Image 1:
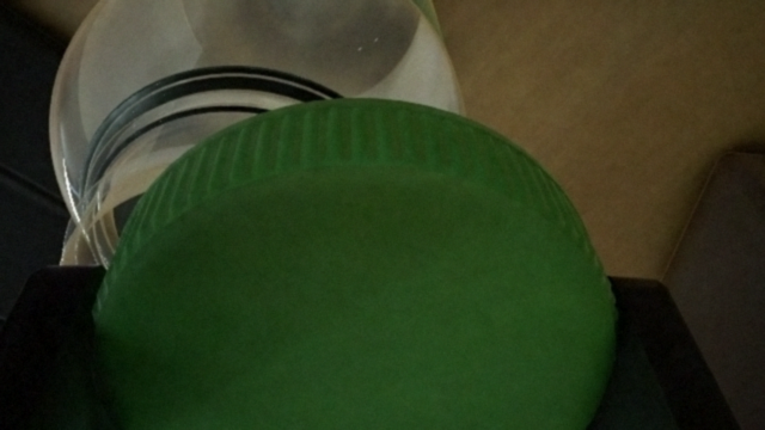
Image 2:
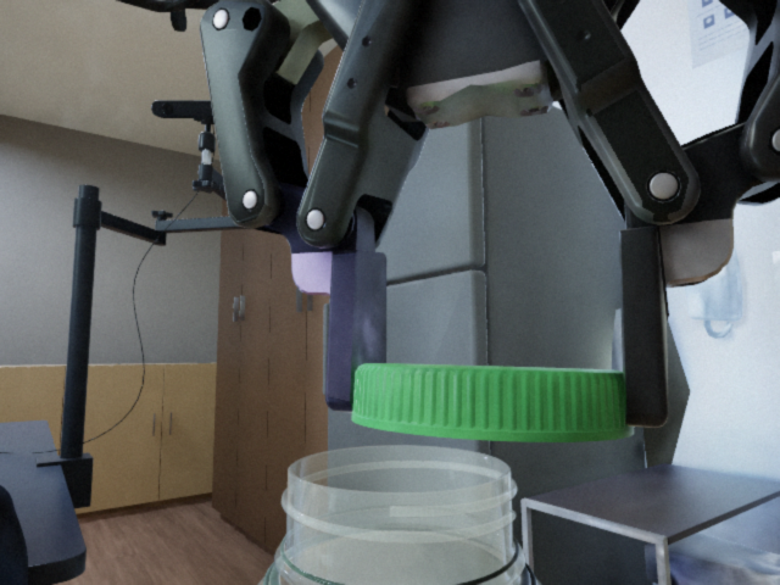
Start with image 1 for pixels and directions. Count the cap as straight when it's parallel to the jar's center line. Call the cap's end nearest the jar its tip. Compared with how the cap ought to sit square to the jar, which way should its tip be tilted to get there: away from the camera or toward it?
Toward it
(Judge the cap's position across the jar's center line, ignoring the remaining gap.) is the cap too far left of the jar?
no
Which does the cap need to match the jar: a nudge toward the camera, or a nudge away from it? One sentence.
It needs a nudge away from the camera.
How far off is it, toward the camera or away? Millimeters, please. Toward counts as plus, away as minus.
+10.1 mm
